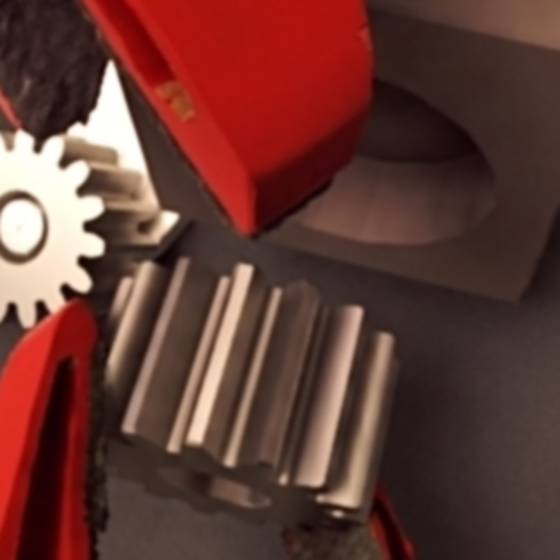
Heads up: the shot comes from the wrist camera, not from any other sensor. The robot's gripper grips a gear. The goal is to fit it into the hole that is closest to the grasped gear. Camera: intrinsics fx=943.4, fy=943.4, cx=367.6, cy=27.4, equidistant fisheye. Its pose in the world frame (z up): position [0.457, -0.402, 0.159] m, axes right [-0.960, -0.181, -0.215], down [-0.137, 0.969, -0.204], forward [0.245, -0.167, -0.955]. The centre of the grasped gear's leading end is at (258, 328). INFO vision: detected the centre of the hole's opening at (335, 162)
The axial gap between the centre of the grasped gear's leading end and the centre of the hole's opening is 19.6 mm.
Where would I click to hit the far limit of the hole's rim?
(311, 228)
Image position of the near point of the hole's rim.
(368, 73)
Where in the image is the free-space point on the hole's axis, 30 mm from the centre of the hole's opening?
(267, 360)
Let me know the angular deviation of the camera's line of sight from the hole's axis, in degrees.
60
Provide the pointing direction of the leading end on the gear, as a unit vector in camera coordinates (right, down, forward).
[0.19, -0.72, 0.66]
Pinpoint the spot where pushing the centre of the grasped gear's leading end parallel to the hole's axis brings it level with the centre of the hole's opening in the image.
(298, 217)
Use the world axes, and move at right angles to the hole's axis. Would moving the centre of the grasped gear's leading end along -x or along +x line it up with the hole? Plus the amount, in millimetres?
8.5 mm -x
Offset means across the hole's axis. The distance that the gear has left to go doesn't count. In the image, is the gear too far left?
Yes
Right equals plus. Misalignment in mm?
-2.4 mm
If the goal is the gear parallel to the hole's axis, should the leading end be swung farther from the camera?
No
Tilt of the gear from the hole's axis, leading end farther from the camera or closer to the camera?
Farther
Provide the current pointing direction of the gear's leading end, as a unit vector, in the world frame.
[0.08, -0.85, -0.53]
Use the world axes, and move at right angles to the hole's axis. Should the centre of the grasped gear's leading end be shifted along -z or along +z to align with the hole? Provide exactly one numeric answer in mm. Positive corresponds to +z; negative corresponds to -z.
+16.2
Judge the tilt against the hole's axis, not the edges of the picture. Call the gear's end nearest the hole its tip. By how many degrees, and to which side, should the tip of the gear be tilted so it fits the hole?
3° to the right
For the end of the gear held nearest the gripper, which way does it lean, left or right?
right
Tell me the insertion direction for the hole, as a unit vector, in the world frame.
[0.00, -0.87, -0.49]
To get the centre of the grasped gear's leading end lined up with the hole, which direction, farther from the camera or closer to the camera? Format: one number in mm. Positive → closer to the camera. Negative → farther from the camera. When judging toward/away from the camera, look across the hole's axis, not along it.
+20.3
